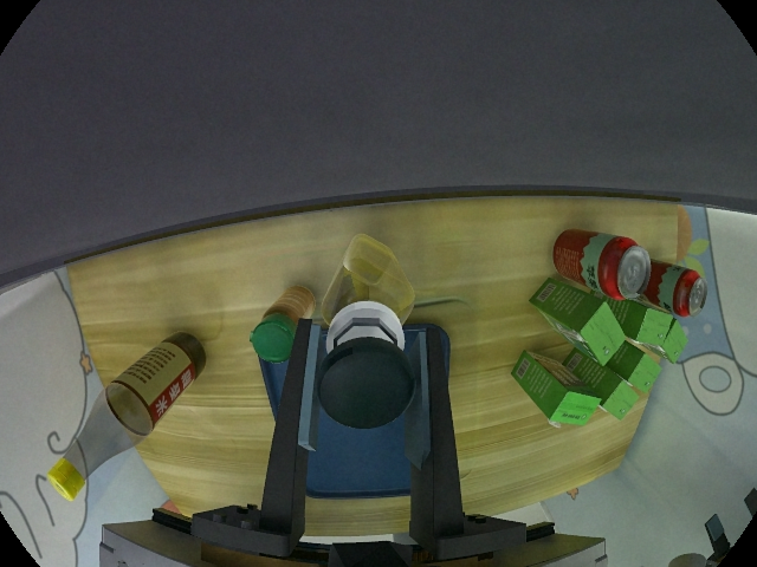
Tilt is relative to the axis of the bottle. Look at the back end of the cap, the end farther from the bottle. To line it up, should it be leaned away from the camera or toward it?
Away
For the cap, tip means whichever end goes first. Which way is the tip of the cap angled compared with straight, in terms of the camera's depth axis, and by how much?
Away from the camera, 5°
